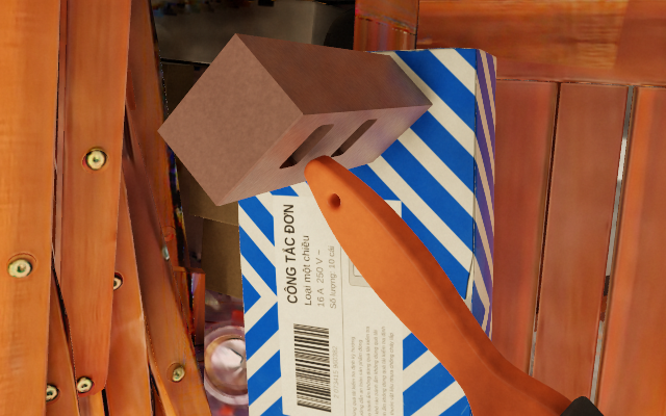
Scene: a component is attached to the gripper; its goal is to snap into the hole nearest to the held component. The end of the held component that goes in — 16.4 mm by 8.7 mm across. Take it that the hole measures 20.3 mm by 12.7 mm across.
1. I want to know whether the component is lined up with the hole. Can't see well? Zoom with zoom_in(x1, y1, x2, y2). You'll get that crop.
zoom_in(230, 110, 450, 330)
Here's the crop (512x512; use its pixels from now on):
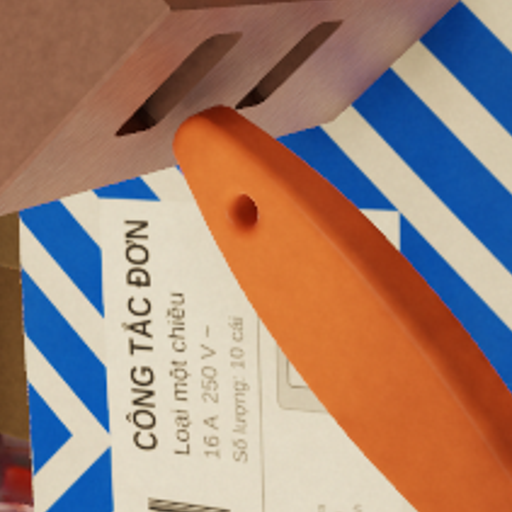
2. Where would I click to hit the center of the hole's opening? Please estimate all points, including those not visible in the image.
[179, 84]
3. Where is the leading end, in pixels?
[192, 118]
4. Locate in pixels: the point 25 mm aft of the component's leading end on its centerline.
[303, 256]
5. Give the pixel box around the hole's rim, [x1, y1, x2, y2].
[108, 30, 248, 139]
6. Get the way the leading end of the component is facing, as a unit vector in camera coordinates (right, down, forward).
[-0.62, -0.77, 0.16]
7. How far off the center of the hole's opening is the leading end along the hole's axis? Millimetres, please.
2.4 mm
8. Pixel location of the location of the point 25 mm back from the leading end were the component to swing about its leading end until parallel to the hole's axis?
[305, 254]
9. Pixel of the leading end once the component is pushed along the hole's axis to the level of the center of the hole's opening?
[181, 105]
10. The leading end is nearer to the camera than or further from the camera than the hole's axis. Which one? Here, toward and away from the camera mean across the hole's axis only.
Further
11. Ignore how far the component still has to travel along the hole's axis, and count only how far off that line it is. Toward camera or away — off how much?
10.0 mm away from the camera.
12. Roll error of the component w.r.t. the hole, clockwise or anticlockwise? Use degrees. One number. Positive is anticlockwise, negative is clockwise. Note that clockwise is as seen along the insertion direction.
17
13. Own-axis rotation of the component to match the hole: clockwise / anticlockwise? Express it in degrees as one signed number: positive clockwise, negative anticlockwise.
17
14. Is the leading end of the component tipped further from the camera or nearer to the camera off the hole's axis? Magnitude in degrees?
0 deg
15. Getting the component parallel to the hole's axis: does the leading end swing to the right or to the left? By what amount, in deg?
1 deg left
